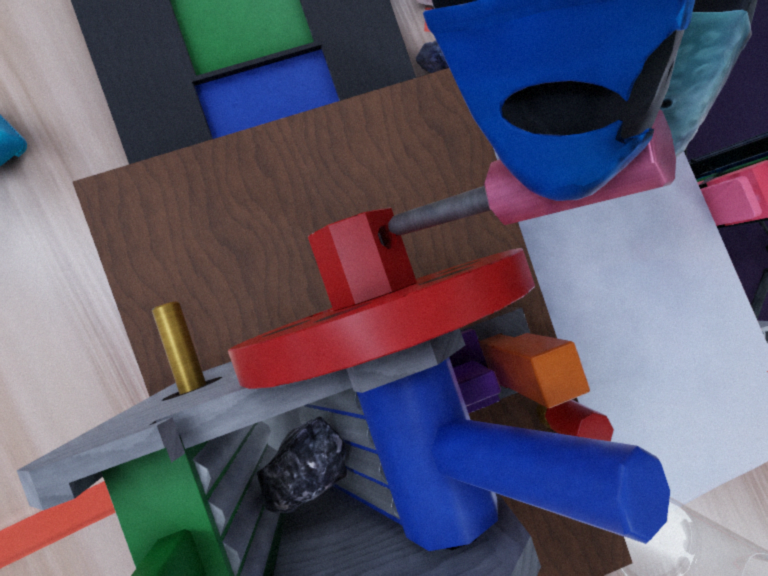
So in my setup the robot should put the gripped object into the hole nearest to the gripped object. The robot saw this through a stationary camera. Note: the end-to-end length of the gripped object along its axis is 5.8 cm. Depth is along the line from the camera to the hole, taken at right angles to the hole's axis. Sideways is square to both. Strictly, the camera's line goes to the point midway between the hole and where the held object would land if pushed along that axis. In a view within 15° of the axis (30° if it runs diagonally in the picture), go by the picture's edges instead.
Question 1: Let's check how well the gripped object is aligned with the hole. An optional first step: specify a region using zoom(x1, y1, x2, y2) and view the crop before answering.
zoom(340, 140, 480, 280)
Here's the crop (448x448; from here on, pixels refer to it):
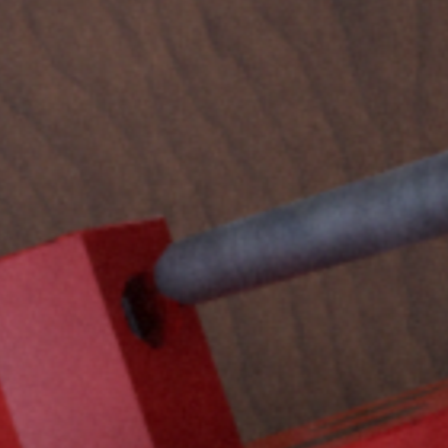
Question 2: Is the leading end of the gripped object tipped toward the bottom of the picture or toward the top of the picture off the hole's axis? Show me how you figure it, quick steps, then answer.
Leading end at (167, 278)
20 mm back along its center line: (381, 213)
If it were straight, that would be at (369, 185)
The difference has a component of 31.0 px toward the bottom of the picture
At about 15.39 px/mm, that's 31.0 / 15.39 = 2.0 mm
Its rear end leans asin(2.0 / 20) = 6° that way, so its leading end points toward the top of the picture
Answer: Up
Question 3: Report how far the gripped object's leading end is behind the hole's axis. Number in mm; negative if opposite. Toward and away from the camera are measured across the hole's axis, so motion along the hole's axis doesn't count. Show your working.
Leading end at (167, 278), hole at (152, 309)
Gap along the axis ≈ 0.9 mm
Pushed straight in, it lands at (159, 281)
Its miss has a component of 18.1 px away from the viewer
Scale that way ≈ 9.27 px/mm
Offset = 18.1 / 9.27 = 2.0 mm
Answer: 2.0
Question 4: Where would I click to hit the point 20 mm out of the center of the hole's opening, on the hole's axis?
(353, 221)
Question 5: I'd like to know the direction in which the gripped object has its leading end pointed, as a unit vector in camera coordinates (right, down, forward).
[-0.69, 0.11, 0.72]
